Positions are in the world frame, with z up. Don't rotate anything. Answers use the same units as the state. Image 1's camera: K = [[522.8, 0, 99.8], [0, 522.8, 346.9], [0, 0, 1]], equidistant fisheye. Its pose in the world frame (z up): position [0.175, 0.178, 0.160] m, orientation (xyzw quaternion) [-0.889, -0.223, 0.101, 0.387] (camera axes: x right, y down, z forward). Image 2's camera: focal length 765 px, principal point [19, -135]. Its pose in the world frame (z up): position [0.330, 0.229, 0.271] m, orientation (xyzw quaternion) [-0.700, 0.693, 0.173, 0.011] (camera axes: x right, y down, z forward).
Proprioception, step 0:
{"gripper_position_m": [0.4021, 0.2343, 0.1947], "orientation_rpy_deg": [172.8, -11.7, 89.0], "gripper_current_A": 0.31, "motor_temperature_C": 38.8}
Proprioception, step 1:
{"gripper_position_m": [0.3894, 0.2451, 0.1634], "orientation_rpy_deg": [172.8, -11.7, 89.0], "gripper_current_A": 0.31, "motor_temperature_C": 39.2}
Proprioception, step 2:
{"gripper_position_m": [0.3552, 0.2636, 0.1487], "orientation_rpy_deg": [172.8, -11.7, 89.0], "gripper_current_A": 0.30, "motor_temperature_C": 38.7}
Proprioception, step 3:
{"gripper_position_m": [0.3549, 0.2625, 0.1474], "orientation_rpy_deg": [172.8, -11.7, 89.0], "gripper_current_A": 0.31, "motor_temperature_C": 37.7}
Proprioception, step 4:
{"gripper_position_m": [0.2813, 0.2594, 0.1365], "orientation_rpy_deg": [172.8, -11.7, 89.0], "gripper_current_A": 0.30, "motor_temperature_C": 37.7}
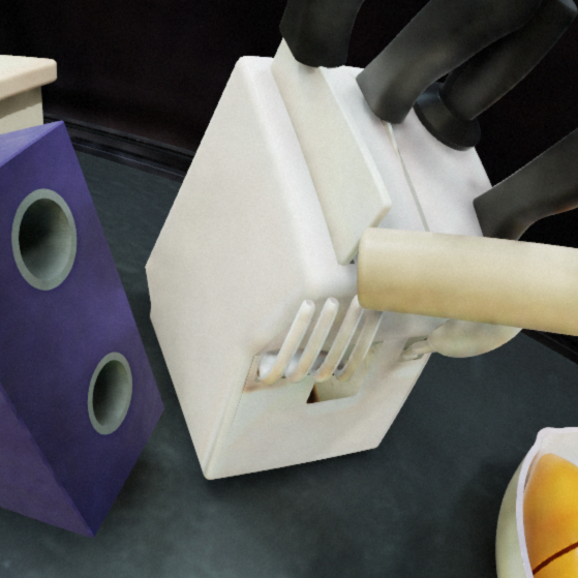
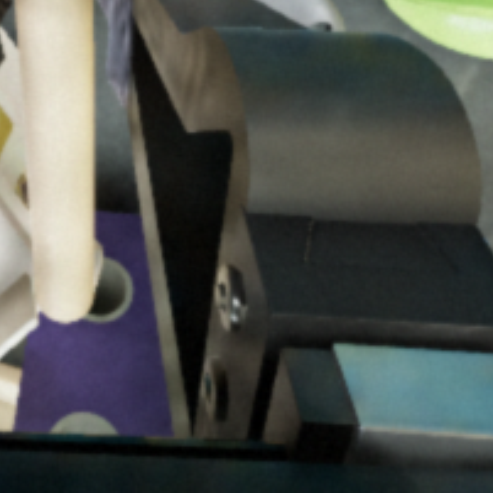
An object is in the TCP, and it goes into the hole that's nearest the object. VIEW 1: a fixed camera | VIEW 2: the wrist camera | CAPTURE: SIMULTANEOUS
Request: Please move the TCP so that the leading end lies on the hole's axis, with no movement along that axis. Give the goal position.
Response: [0.2790, 0.2570, 0.1438]
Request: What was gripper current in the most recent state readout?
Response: 0.30 A
